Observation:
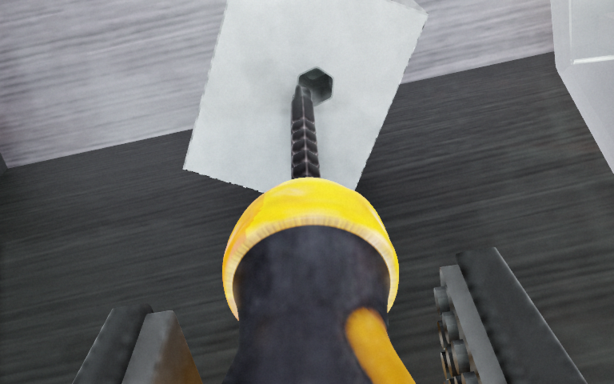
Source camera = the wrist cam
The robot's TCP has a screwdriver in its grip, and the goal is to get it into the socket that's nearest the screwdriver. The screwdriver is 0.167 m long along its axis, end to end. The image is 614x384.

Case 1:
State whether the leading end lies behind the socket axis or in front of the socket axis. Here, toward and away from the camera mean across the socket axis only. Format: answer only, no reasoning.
in front
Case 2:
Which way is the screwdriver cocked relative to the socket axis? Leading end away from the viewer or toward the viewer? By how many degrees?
toward, 4 degrees
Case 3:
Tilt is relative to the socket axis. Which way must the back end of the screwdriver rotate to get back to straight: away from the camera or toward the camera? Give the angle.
Toward the camera, 4°
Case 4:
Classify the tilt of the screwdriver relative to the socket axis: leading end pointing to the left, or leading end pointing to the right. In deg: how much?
left, 1 degree
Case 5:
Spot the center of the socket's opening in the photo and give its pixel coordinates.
(315, 86)
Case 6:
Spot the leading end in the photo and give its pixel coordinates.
(300, 88)
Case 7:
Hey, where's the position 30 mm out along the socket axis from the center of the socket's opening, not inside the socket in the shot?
(318, 120)
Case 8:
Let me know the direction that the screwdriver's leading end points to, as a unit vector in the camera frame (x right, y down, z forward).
[-0.03, -0.52, 0.86]
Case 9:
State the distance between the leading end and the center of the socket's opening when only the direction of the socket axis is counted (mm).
23 mm
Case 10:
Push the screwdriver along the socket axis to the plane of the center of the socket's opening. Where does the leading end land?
(300, 65)
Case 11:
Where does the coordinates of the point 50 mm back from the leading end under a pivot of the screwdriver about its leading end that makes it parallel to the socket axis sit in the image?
(301, 167)
